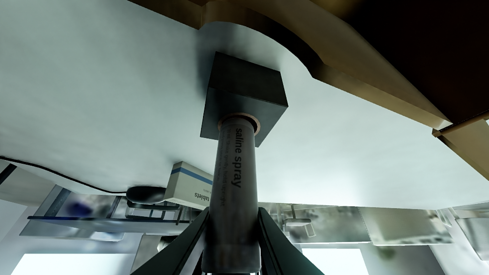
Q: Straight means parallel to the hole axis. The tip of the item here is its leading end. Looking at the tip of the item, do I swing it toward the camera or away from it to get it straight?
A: Toward
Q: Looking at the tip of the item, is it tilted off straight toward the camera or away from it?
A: Away
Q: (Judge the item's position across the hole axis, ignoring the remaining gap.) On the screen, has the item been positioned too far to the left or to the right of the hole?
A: It has been positioned too far to the left.
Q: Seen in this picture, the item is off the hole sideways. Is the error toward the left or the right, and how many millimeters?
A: Toward the left, 1.6 mm
